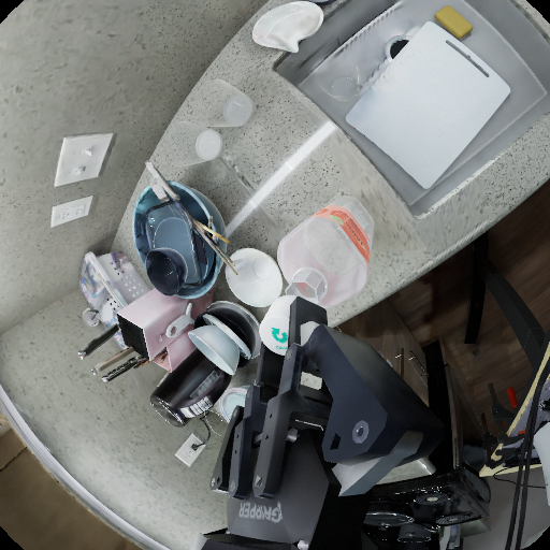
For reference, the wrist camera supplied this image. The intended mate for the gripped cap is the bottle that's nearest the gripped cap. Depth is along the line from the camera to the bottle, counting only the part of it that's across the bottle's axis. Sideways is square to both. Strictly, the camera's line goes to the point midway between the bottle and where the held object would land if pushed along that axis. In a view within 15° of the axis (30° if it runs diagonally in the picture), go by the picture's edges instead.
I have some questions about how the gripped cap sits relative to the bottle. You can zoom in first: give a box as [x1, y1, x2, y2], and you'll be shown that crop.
[240, 270, 350, 380]
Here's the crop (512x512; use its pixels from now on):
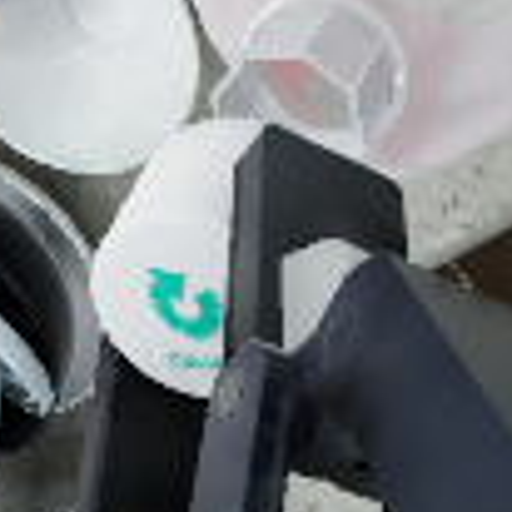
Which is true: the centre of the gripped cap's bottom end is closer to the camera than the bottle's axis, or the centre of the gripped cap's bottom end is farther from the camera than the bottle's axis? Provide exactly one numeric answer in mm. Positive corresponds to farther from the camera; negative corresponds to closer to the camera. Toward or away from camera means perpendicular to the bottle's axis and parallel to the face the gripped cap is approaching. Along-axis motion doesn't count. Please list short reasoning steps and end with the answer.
Leading end at (251, 218), bottle at (286, 122)
Gap along the axis ≈ 31.9 mm
Pushed straight on, it lands at (314, 118)
Its miss has a component of 18.3 px closer to the camera
Scale that way ≈ 5.06 px/mm
Offset = 18.3 / 5.06 = 3.6 mm
Answer: -3.6
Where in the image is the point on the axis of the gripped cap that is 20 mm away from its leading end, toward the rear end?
(205, 298)
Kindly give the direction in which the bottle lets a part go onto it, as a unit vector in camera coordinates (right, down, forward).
[0.39, -0.38, 0.84]
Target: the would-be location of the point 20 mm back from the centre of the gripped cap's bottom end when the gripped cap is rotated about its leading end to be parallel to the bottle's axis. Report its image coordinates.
(200, 296)
